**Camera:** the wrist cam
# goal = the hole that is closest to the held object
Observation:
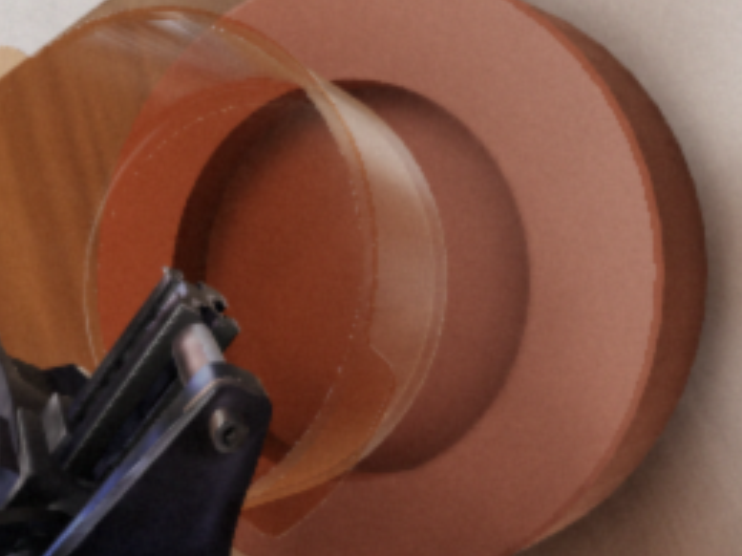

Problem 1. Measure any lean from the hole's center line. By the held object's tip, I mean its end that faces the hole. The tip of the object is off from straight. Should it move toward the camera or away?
toward
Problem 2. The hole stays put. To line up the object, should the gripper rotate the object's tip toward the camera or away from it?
Rotate the tip 5° toward the camera.
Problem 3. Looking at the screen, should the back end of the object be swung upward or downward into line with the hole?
downward
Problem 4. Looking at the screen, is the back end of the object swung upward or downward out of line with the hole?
upward
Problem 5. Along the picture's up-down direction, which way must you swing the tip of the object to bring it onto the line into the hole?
Upward
